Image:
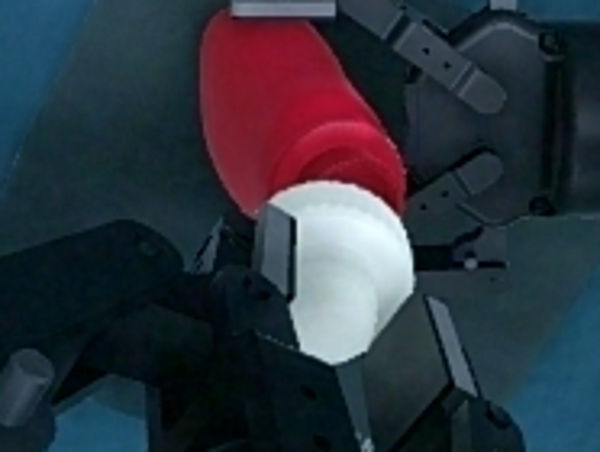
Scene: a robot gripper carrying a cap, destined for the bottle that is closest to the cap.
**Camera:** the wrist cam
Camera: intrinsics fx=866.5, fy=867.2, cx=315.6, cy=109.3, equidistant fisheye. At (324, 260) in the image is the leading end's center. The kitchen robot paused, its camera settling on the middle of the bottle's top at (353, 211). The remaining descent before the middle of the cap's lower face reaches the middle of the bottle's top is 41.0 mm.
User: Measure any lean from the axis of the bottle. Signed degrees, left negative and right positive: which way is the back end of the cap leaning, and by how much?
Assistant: -15°
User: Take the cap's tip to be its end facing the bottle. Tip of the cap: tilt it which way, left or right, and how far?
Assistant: 15° to the left
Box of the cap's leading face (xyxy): [238, 180, 409, 333]
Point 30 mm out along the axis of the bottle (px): (391, 255)
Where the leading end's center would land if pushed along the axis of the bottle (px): (281, 197)
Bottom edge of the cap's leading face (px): (324, 334)
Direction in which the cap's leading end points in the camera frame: [-0.01, -0.28, 0.96]
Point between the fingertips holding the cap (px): (330, 303)
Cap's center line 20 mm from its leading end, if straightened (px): (351, 300)
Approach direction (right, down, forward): [-0.27, -0.26, 0.93]
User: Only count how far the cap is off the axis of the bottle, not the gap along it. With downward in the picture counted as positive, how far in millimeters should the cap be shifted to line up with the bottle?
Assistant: +6 mm
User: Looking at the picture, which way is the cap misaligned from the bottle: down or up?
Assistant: Up
